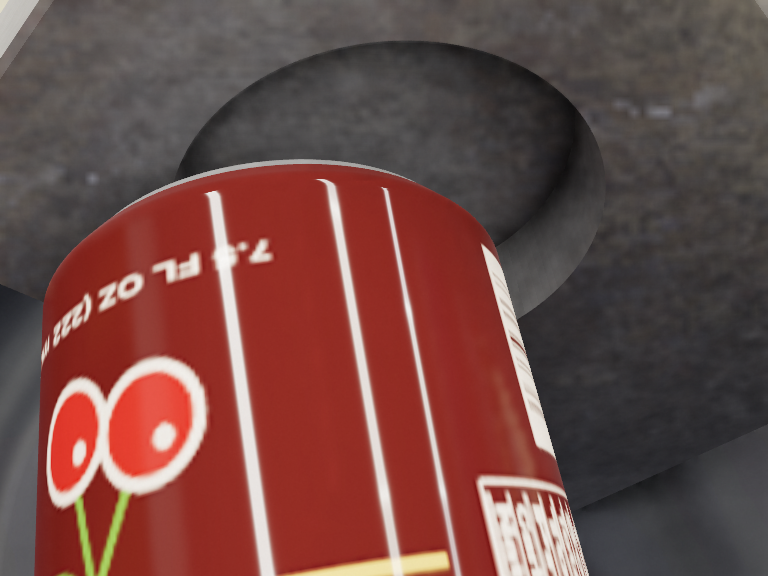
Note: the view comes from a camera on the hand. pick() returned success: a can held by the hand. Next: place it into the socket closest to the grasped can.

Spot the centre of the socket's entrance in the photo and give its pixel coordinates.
(390, 232)
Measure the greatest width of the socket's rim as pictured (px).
436 px
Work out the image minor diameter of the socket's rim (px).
314 px
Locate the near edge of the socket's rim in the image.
(394, 40)
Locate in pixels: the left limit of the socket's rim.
(173, 244)
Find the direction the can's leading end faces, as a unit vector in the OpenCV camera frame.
[-0.17, -0.87, 0.46]
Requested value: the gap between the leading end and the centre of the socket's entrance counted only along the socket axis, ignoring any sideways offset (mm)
6 mm
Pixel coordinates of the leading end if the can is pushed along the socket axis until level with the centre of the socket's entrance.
(278, 240)
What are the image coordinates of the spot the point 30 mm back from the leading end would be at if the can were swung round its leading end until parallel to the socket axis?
(276, 475)
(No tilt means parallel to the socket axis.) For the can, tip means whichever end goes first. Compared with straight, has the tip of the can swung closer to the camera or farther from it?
closer
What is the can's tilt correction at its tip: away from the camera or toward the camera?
The tip needs 13° away from the camera.
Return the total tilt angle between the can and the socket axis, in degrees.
14°
